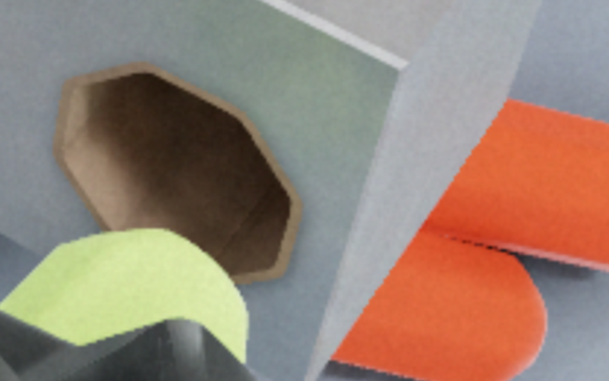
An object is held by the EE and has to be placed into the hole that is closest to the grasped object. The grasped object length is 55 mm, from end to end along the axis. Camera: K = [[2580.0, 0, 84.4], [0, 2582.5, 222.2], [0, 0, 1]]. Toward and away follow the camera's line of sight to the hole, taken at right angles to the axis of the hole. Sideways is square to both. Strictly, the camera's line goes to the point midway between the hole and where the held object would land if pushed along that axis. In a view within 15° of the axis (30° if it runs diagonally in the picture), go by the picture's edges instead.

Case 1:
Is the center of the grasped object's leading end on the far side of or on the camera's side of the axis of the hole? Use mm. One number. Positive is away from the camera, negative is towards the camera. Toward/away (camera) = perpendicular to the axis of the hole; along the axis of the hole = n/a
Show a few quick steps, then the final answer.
Leading end at (193, 280), hole at (174, 178)
Gap along the axis ≈ 13.1 mm
Pushed straight in, it lands at (271, 177)
Its miss has a component of 60.3 px towards the camera
Scale that way ≈ 7.67 px/mm
Offset = 60.3 / 7.67 = 7.9 mm
So: -7.9

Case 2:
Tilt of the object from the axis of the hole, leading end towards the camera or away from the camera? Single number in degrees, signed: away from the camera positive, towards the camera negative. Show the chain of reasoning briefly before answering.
Leading end at (193, 280)
10 mm back along its center line: (112, 365)
If it were straight, that would be at (130, 363)
The difference has a component of 16.1 px away from the camera
At about 7.45 px/mm, that's 16.1 / 7.45 = 2.2 mm
Its back end leans asin(2.2 / 10) = 13° that way, so its leading end points towards the camera
So: -13

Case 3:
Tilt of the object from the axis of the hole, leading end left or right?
Right
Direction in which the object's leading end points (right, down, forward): [0.65, -0.65, 0.40]
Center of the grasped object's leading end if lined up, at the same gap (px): (95, 278)
